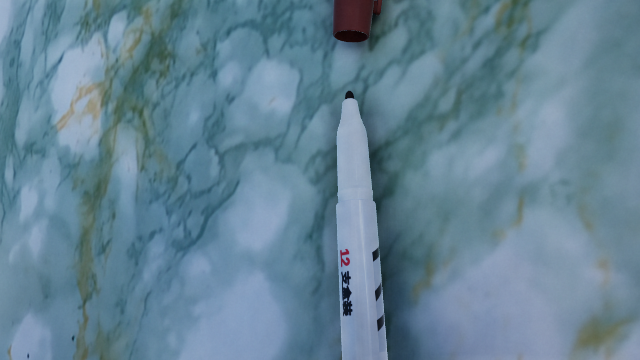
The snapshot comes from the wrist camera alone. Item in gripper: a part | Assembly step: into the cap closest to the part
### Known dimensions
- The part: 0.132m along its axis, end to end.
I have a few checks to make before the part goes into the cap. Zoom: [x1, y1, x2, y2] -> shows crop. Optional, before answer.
[250, 0, 510, 260]
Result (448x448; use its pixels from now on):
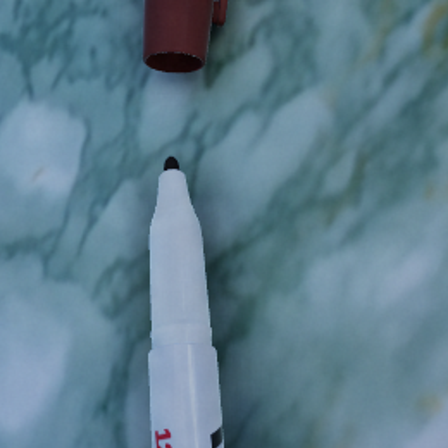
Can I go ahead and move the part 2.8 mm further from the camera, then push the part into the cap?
No. Swing the part's tail end 7 degrees to the left and 18 degrees further from the camera, pivoting on its leading end. Then make that move, and guide it straight in.
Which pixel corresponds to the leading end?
(170, 156)
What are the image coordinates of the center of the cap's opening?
(174, 62)
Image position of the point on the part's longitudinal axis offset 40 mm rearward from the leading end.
(185, 400)
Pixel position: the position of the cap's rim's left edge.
(145, 61)
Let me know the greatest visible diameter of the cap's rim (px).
56 px
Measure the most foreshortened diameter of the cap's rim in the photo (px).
20 px
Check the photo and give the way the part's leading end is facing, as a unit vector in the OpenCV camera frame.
[-0.03, -0.95, 0.32]
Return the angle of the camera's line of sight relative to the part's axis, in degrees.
60 degrees
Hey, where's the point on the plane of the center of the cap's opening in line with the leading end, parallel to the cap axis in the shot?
(178, 56)
